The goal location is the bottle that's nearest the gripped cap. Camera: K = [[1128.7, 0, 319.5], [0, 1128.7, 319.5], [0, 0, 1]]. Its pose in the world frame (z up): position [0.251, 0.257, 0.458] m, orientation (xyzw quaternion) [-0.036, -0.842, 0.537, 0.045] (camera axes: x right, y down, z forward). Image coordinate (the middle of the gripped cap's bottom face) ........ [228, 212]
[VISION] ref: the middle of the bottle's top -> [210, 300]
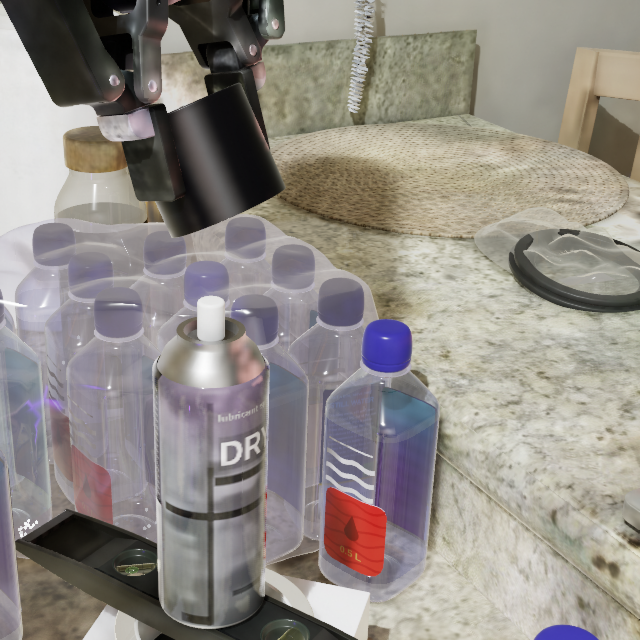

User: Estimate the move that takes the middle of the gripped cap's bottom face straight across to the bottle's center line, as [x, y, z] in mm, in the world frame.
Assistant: [7.5, -2.7, 0.0]
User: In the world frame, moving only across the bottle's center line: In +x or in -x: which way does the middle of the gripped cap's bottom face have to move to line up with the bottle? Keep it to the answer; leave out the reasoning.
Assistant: +x
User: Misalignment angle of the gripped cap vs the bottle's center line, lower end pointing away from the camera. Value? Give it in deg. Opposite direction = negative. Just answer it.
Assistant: -14.0
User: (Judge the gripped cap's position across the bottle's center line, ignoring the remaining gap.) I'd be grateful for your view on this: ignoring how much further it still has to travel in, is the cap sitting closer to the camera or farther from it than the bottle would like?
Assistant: closer
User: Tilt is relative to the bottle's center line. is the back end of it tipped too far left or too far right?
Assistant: left
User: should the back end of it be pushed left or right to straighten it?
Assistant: right
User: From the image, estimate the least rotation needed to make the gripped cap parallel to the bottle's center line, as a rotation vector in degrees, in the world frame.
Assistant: [-14, -24, 0]
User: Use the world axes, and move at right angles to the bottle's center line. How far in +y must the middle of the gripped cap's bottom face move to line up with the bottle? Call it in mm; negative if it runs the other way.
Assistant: -3
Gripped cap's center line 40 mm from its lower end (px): [188, 121]
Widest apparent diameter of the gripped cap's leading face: 125 px
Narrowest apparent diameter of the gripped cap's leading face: 11 px
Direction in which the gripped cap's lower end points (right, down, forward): [0.39, 0.90, 0.21]
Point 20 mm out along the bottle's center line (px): [210, 257]
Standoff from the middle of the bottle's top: 41 mm
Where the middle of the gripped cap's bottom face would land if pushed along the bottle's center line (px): [228, 302]
